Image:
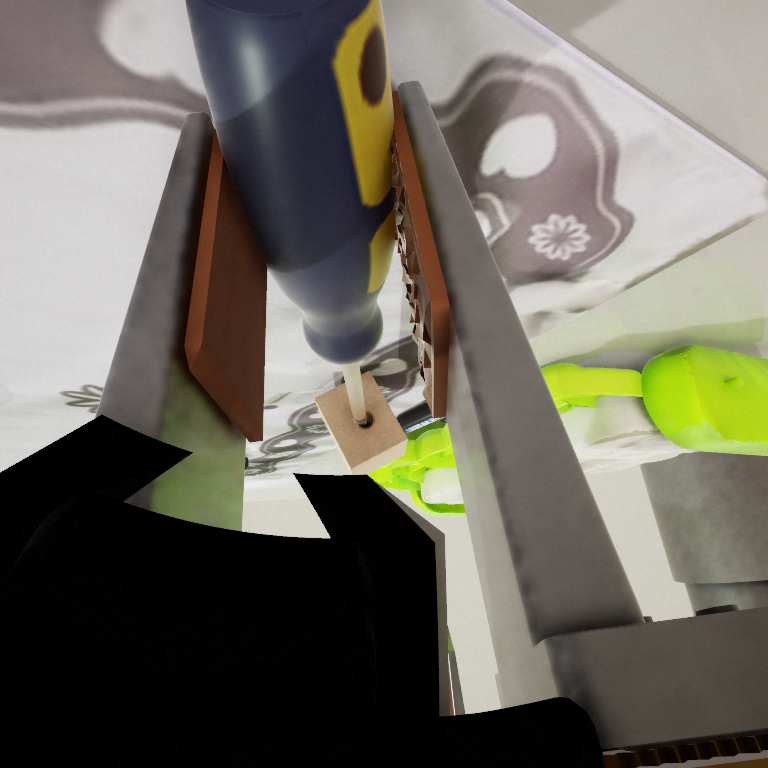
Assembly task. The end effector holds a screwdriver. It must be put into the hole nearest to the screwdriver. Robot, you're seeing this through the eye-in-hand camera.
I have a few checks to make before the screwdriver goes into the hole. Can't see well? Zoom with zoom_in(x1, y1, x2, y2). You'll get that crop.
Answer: zoom_in(310, 380, 410, 480)
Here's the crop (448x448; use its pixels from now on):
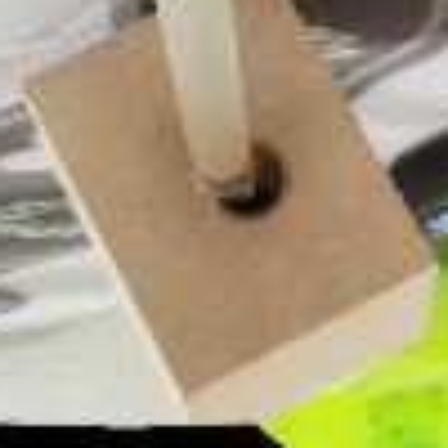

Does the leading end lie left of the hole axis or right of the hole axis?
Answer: Left

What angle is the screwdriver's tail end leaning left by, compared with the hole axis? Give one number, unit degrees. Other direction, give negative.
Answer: 1

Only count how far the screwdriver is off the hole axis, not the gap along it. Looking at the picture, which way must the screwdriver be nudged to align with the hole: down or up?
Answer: Up
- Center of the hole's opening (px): (247, 179)
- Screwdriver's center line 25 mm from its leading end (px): (217, 131)
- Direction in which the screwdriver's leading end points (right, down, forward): [0.00, 0.33, 0.95]
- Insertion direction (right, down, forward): [-0.01, 0.33, 0.95]

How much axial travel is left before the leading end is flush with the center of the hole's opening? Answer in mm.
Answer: Hard to tell when looking along the axis: about 0 to 19 mm. A look from the side would help.
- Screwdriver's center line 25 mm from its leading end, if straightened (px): (219, 131)
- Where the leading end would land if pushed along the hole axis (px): (228, 196)
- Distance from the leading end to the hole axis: 2.8 mm
